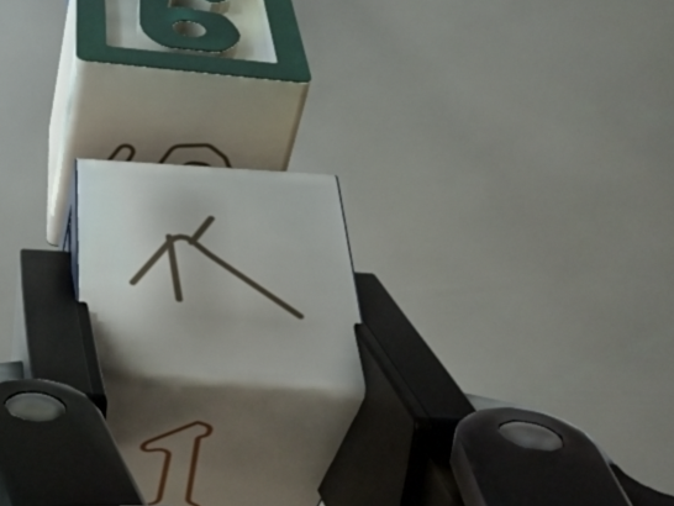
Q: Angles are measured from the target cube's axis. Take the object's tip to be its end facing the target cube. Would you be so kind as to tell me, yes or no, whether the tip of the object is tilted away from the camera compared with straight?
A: No
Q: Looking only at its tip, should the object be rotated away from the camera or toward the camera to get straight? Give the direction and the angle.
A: Away from the camera, 12.0°
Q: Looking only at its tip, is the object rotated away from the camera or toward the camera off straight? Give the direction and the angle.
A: Toward the camera, 12.0°
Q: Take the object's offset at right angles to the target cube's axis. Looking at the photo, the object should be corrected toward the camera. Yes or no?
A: Yes
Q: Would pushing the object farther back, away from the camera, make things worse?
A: Yes
